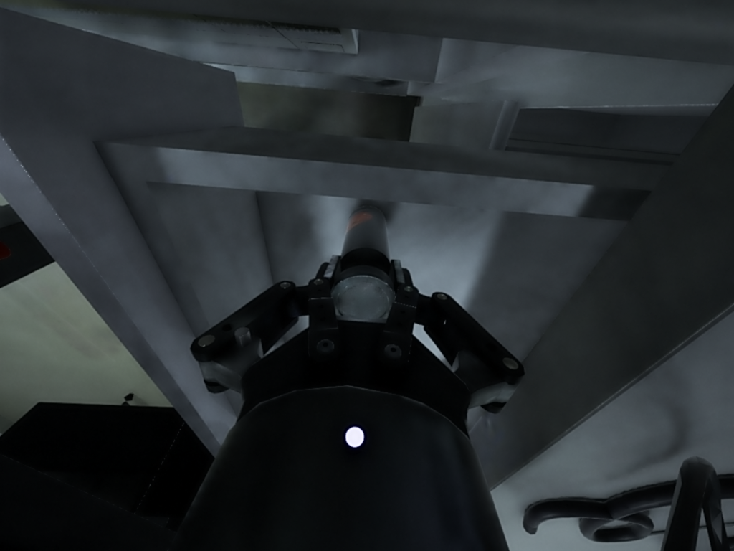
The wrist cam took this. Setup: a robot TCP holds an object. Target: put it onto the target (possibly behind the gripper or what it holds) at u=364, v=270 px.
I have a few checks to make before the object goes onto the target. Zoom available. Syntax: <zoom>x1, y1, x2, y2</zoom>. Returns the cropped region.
<zoom>310, 220, 440, 350</zoom>
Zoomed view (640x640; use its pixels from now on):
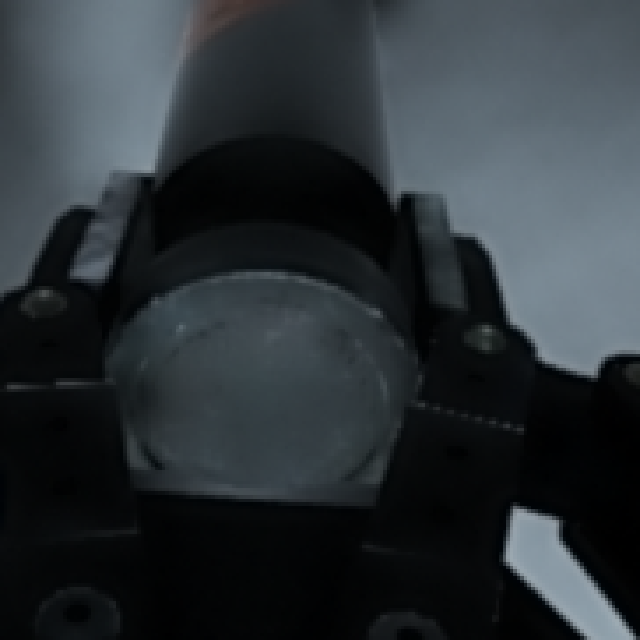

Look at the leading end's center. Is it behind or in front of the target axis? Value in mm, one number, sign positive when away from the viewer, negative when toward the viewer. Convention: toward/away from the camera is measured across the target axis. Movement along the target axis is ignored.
-2.1

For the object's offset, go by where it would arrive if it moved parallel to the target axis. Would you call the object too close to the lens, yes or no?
Yes

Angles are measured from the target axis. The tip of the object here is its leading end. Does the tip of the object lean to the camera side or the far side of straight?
It leans to the far side, by 4°.

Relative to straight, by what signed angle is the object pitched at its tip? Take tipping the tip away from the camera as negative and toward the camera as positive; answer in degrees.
-4°

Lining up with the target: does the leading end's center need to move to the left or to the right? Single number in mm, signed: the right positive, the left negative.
0.5
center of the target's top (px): [270, 249]
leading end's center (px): [262, 354]
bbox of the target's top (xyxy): [141, 133, 401, 351]
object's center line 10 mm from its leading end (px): [260, 400]
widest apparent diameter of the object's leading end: 303 px
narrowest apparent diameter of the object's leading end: 246 px
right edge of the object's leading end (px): [414, 360]
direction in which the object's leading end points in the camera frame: [0.01, -0.52, 0.85]
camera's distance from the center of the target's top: 17.9 cm
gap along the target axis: 28.2 mm
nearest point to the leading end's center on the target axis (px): [266, 366]
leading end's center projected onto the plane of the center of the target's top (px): [267, 238]
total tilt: 4 deg
